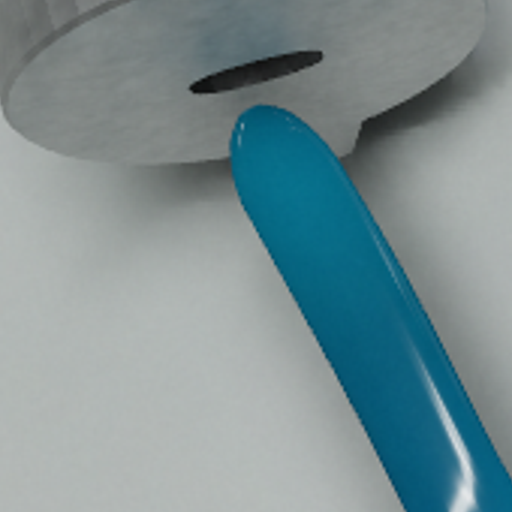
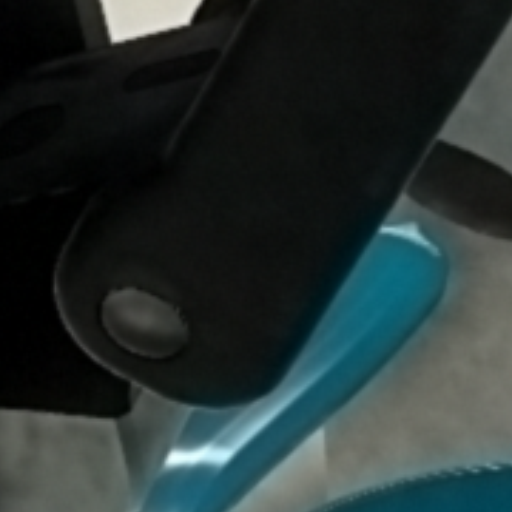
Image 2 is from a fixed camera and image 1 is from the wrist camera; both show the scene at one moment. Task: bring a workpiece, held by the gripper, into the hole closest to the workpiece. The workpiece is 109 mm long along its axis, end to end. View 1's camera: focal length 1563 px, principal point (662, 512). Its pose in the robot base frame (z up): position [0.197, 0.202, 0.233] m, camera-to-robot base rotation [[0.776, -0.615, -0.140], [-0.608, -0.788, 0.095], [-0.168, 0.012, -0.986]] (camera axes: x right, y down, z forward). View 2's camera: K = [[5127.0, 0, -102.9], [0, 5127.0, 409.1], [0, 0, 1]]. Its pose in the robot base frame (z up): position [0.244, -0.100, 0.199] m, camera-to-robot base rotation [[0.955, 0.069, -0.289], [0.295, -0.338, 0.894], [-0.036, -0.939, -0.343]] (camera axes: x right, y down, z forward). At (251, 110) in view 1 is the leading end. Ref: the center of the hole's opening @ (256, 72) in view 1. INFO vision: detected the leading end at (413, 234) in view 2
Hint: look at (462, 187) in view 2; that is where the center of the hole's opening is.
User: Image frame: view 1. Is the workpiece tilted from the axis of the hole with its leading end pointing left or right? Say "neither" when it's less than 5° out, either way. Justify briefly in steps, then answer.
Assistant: Leading end at (251, 110)
30 mm back along its center line: (380, 350)
If it were straight, that would be at (327, 371)
The difference has a component of 56.0 px right
At about 9.26 px/mm, that's 56.0 / 9.26 = 6.0 mm
Its tail end leans asin(6.0 / 30) = 12° that way, so its leading end points left
Answer: Left

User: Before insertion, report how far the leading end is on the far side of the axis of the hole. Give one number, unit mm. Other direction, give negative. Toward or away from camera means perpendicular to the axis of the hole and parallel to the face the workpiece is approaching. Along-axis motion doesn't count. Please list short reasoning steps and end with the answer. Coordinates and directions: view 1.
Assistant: View 1: leading end at (251, 110), hole at (256, 72)
View 2: leading end at (413, 234), hole at (462, 187)
Let g be the gap along the axis, d the offset away from view 1's camera, and s the offset to the right in view 1
s ≈ -1.7 mm
In view 1 it looks 3.8 mm out along the axis: 0.93 g + 0.36 d = 3.8
In view 2 it looks 1.6 mm across the axis (down is positive): 0.64 d + 0.77 s = 1.6
Solving: g = 2.3 mm, d = 4.5 mm
Answer: 4.5
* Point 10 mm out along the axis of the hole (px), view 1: (282, 160)
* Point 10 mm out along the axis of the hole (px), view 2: (393, 220)
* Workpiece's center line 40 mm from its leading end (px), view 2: (210, 425)
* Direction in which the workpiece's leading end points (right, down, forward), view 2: [0.45, -0.38, 0.81]
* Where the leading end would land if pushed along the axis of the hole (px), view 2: (429, 226)
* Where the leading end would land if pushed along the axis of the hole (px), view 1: (245, 91)
